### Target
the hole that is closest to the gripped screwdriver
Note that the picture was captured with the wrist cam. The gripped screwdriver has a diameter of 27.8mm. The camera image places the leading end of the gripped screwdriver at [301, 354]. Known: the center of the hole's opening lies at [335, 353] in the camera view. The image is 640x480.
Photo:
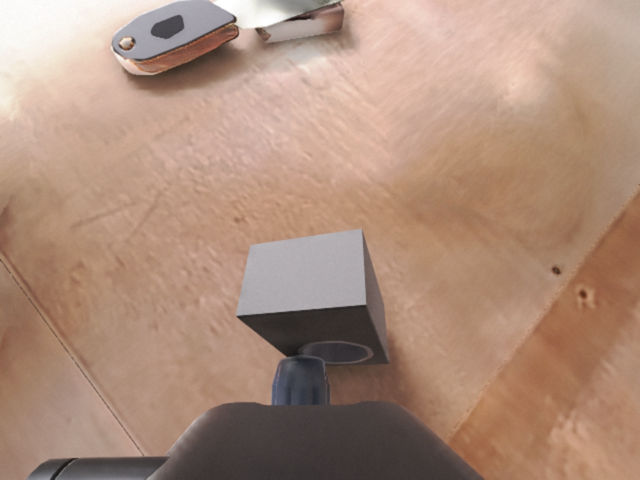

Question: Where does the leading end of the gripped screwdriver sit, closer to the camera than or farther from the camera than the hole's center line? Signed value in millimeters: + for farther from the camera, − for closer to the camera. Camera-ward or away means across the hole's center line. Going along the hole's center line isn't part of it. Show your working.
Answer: Leading end at [301, 354], hole at [335, 353]
Gap along the axis ≈ 2.0 mm
Pushed straight in, it lands at [301, 350]
Its miss has a component of 1.6 px closer to the camera
Scale that way ≈ 0.59 px/mm
Offset = 1.6 / 0.59 = 2.7 mm
Final answer: -2.7

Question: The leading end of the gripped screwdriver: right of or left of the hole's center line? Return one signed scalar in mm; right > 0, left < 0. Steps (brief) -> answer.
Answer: Leading end at [301, 354], hole at [335, 353]
Gap along the axis ≈ 2.0 mm
Pushed straight in, it lands at [301, 350]
Its miss has a component of 33.7 px left
Scale that way ≈ 1.96 px/mm
Offset = 33.7 / 1.96 = 17.2 mm
Final answer: -17.2

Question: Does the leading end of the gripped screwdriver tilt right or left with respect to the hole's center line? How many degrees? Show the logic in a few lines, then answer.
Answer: Leading end at [301, 354]
10 mm back along its center line: [301, 376]
If it were straight, that would be at [300, 375]
The difference has a component of 0.9 px right
At about 2.05 px/mm, that's 0.9 / 2.05 = 0.4 mm
Its back end leans asin(0.4 / 10) = 2° that way, so its leading end points left
Final answer: Left, 2 degrees

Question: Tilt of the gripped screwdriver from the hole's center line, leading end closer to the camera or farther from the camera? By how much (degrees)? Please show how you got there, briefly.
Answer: If it were straight, the gripped screwdriver would be seen about 74° from end-on
It's seen about 90° from end-on
Its back end leans 90 - 74 = 16° farther from the camera, so its leading end points closer to the camera
Final answer: Closer, 16 degrees

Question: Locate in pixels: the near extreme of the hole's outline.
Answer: [337, 342]

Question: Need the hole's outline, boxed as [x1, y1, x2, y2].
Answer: [302, 342, 368, 362]

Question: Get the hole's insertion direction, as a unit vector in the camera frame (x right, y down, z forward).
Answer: [0.04, -0.81, 0.59]

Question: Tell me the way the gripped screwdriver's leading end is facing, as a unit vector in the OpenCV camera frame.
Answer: [0.00, -0.94, 0.35]

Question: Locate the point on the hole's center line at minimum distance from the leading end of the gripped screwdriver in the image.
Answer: [335, 357]

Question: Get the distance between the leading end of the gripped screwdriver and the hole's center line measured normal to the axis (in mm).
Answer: 17.4 mm
